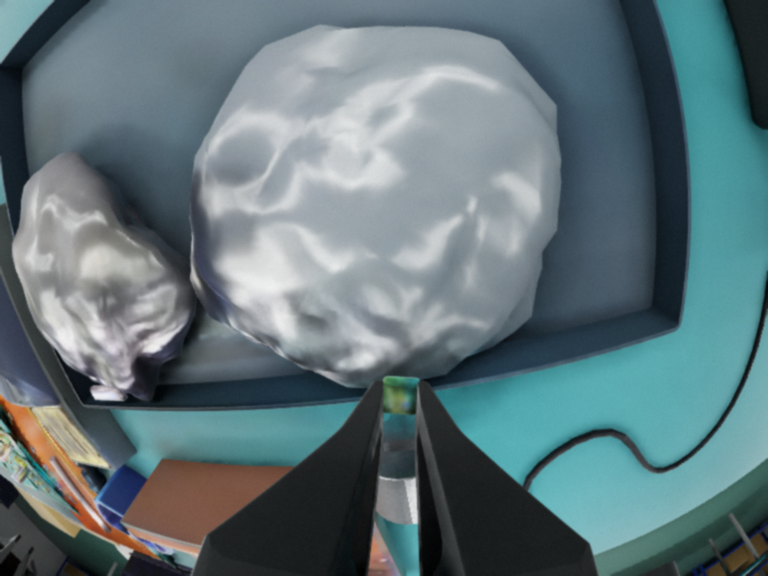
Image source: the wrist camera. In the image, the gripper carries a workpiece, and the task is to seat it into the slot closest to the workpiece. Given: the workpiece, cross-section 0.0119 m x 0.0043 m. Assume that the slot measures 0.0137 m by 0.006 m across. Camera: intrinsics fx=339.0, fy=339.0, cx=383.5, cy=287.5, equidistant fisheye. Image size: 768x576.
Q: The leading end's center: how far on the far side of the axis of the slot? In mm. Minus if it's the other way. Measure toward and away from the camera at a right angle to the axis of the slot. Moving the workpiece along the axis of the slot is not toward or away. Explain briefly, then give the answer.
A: Leading end at [399, 411], slot at [401, 445]
Gap along the axis ≈ 20.4 mm
Pushed straight in, it lands at [406, 452]
Its miss has a component of 7.7 px towards the camera
Scale that way ≈ 1.89 px/mm
Offset = 7.7 / 1.89 = 4.1 mm
Answer: -4.1
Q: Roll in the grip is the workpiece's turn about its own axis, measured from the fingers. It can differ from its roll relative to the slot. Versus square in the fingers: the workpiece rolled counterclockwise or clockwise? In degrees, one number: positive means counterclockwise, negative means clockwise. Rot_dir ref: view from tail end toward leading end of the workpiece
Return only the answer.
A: -1
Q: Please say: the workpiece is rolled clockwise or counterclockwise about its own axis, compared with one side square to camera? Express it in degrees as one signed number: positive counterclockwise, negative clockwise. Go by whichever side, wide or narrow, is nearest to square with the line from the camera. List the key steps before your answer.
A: Across its leading end, its midline runs from [381, 410] to [417, 412]
Square to the camera, that would run from [381, 410] to [417, 413]
So it's rolled about 2° counterclockwise
Answer: 2
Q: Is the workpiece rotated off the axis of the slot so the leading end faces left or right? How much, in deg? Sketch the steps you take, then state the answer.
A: Leading end at [399, 411]
10 mm back along its center line: [401, 388]
If it were straight, that would be at [395, 388]
The difference has a component of 6.1 px right
At about 3.17 px/mm, that's 6.1 / 3.17 = 1.9 mm
Its tail end leans asin(1.9 / 10) = 11° that way, so its leading end points left
Answer: Left, 11 deg
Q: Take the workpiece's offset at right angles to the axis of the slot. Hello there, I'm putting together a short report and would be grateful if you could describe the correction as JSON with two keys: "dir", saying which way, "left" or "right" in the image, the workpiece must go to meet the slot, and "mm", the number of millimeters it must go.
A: {"dir": "left", "mm": 1.3}
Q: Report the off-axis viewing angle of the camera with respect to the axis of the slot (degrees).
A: 44 deg
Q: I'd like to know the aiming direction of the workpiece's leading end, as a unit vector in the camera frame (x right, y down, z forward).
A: [-0.04, 0.94, 0.34]
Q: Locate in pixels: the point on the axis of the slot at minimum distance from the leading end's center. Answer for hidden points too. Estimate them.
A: [394, 405]
